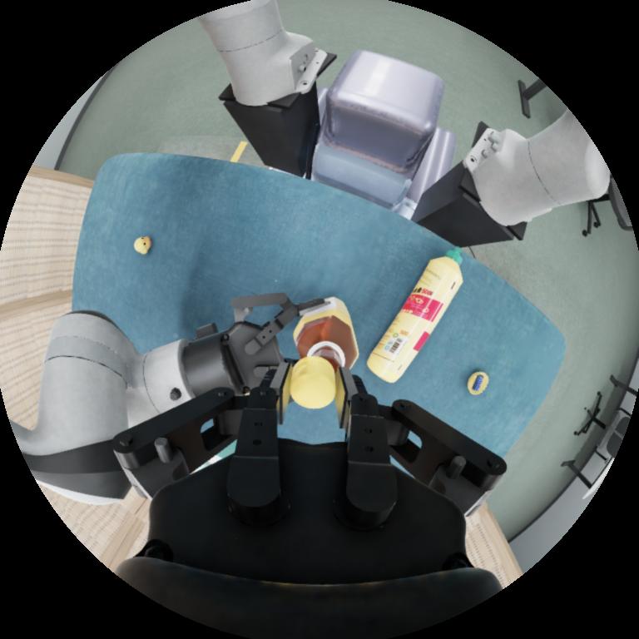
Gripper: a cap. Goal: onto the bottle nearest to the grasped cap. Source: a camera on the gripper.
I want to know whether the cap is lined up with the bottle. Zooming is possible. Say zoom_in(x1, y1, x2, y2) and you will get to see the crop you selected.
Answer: zoom_in(250, 320, 360, 430)
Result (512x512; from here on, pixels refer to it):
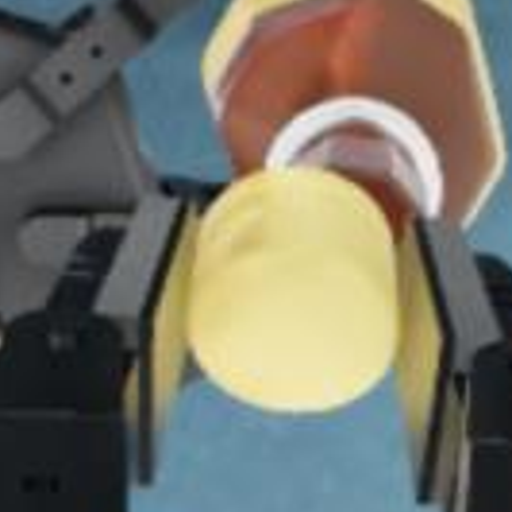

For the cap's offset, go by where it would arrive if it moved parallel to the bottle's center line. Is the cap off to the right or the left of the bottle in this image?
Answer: The left

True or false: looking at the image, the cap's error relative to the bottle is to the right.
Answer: False

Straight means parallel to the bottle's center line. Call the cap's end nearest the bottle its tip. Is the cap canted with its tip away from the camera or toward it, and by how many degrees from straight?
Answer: Tip toward the camera, 10°

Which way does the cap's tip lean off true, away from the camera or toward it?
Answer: Toward

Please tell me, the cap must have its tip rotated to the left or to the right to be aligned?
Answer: To the right.

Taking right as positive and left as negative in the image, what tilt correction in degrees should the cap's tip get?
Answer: 4°

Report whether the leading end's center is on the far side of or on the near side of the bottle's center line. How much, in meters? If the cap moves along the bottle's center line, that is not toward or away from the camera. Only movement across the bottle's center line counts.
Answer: 0.0011 m to the far side

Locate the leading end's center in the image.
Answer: (299, 251)

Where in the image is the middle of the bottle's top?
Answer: (349, 239)

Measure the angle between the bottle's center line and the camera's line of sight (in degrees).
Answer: 25

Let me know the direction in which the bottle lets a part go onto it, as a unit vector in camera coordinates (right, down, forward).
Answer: [0.05, -0.20, 0.98]

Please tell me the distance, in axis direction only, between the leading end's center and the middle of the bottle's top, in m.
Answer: 0.0039

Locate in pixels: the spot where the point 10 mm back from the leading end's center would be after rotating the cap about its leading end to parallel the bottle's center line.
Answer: (293, 282)

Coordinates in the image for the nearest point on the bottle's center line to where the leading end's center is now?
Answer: (348, 250)

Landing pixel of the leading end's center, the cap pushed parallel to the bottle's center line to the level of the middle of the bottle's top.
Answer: (301, 240)
